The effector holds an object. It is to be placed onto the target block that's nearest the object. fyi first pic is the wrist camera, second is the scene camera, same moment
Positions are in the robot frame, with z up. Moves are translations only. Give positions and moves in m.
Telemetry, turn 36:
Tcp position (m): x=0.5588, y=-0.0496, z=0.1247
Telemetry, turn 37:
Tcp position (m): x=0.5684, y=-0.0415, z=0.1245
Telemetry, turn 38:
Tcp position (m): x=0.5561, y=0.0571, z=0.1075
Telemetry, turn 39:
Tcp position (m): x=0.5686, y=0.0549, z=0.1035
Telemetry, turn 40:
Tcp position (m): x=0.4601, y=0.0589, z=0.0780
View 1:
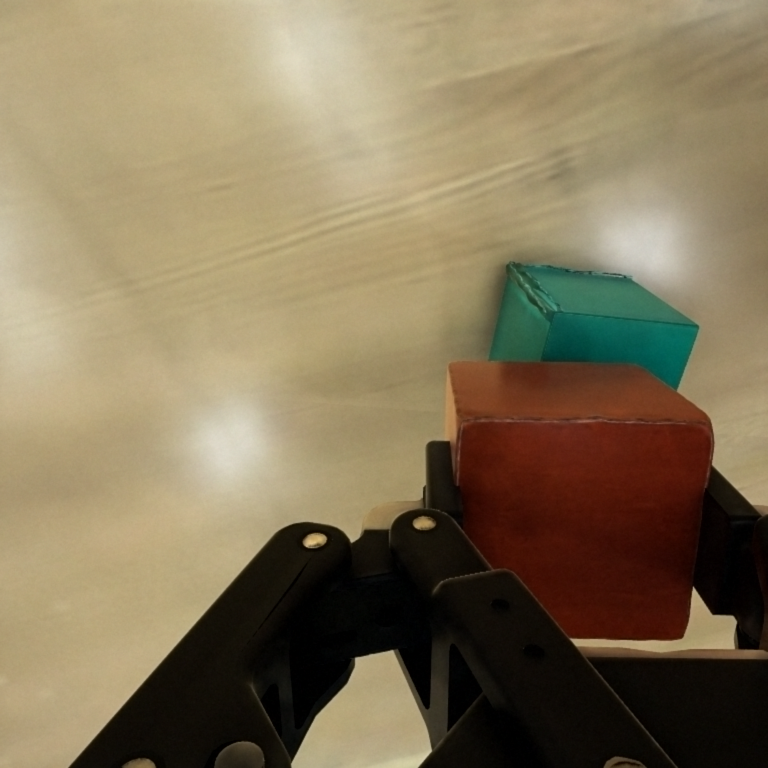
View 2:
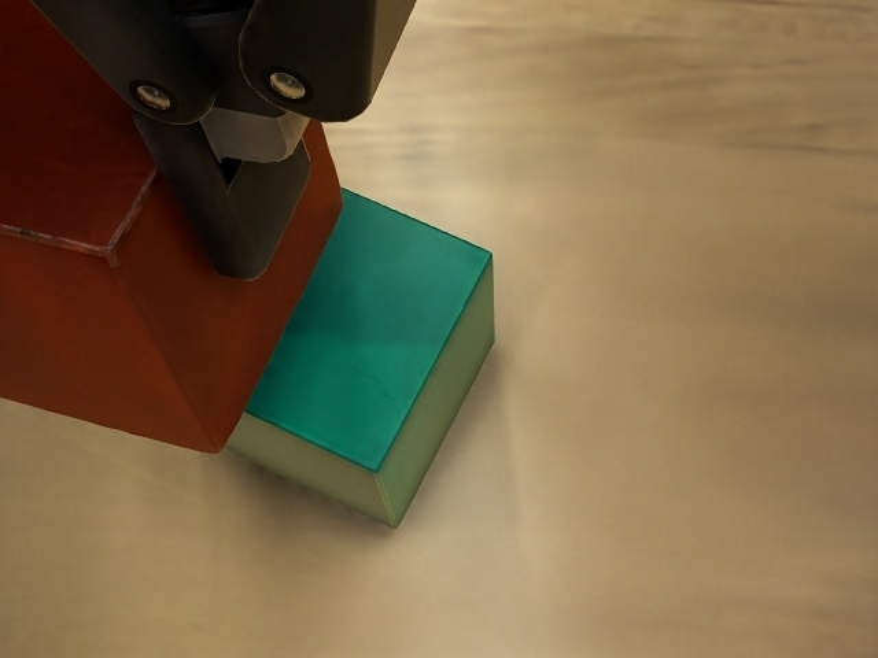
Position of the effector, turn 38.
x=0.5561, y=0.0571, z=0.1075
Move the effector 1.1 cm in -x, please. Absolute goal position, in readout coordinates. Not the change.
x=0.4491, y=0.0589, z=0.0780
